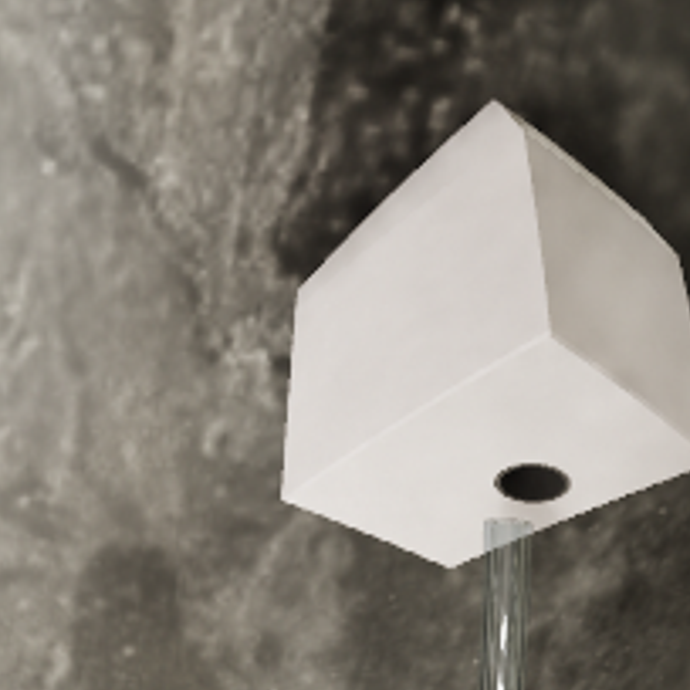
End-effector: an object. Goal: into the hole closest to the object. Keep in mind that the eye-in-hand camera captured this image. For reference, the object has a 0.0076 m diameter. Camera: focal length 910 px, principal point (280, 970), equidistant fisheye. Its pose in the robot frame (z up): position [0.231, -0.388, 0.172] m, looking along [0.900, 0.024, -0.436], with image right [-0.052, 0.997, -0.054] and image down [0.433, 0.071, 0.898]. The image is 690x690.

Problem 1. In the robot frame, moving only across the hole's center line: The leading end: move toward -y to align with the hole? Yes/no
No
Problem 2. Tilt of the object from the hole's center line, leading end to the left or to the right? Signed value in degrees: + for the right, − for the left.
4
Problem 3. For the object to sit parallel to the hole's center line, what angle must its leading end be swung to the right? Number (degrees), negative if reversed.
-4
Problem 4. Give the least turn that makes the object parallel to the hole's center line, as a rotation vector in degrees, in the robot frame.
[3, -23, -1]
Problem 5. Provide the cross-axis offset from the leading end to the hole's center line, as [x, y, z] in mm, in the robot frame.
[-5.3, 2.3, 2.4]
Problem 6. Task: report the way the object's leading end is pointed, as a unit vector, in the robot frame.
[-0.74, -0.06, -0.68]
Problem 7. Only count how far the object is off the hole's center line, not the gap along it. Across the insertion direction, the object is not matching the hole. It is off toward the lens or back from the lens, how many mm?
Back from the lens, 5.0 mm.
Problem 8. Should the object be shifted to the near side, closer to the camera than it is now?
Yes
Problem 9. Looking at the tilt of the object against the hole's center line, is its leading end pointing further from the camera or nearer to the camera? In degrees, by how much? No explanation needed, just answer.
Nearer, 23°
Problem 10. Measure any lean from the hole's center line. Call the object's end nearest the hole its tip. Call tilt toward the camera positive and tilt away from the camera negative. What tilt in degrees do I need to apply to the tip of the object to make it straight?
-23°
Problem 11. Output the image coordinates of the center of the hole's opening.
(532, 483)
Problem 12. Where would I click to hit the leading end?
(508, 520)
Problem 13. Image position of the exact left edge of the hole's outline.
(499, 483)
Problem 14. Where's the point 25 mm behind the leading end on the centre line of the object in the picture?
(501, 680)
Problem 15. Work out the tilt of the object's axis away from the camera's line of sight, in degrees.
83°
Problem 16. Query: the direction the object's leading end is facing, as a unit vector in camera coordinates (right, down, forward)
[0.02, -0.93, -0.37]
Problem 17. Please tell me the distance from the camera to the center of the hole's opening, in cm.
14.2 cm
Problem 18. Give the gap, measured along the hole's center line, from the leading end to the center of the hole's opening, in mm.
3.8 mm
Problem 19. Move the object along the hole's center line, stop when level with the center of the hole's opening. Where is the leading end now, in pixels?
(507, 500)
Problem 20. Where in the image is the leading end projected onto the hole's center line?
(533, 504)
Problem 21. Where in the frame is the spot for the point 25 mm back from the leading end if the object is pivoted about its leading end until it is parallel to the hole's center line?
(510, 670)
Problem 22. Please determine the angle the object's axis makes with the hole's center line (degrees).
23°
